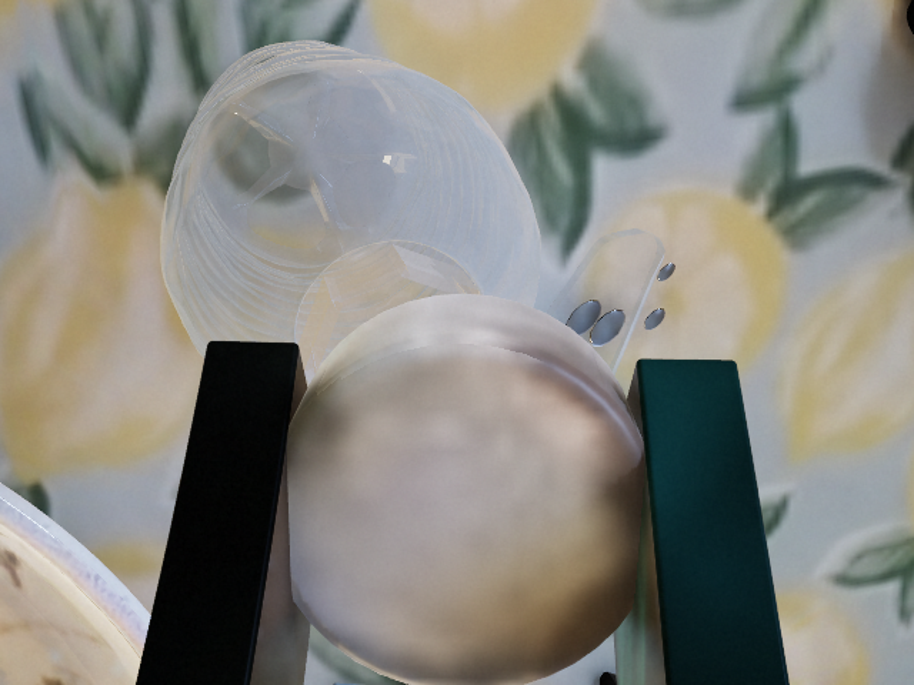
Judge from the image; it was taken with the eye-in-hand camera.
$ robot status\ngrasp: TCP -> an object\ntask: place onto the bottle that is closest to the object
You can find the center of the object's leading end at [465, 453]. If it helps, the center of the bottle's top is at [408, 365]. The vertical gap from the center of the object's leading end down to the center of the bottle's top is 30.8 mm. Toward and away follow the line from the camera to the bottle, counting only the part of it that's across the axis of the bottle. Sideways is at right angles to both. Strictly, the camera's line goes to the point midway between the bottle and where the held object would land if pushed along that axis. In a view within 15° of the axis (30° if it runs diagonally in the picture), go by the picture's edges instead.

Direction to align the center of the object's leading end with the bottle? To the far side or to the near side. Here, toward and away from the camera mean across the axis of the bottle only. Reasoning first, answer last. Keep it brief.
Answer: Leading end at [465, 453], bottle at [408, 365]
Gap along the axis ≈ 30.8 mm
Pushed straight on, it lands at [407, 338]
Its miss has a component of 24.4 px to the near side
Scale that way ≈ 8.3 px/mm
Offset = 24.4 / 8.3 = 2.9 mm
=> Far side
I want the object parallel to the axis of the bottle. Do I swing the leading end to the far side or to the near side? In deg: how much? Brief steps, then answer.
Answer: Leading end at [465, 453]
10 mm back along its center line: [464, 507]
If it were straight, that would be at [494, 509]
The difference has a component of 13.2 px to the near side
At about 11.71 px/mm, that's 13.2 / 11.71 = 1.1 mm
Its tail end leans asin(1.1 / 10) = 6° that way, so its leading end points to the far side
=> 6° to the near side
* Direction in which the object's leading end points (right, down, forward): [0.02, -0.30, 0.95]
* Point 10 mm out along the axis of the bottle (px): [423, 397]
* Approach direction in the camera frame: [-0.20, -0.31, 0.93]
